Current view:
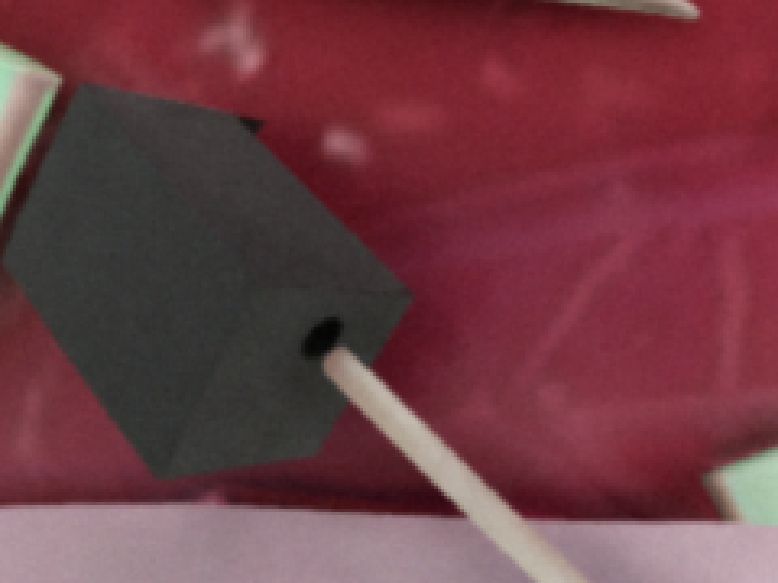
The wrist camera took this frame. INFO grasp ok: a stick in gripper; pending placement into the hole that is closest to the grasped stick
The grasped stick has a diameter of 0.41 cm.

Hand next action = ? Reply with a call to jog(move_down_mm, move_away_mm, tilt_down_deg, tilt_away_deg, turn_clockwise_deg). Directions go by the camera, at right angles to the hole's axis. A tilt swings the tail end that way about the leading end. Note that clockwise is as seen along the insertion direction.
jog(-0.7, -0.3, 1, 1, 0)
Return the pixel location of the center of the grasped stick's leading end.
[333, 358]
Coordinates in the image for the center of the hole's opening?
[322, 338]
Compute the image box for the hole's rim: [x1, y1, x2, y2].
[301, 317, 342, 358]
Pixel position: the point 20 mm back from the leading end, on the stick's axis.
[433, 457]
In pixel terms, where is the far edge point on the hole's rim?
[331, 347]
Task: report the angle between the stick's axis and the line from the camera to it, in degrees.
59
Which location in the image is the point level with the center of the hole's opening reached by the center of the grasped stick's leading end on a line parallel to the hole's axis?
[319, 343]
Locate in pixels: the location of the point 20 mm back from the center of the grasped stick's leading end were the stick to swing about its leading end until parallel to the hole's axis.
[431, 460]
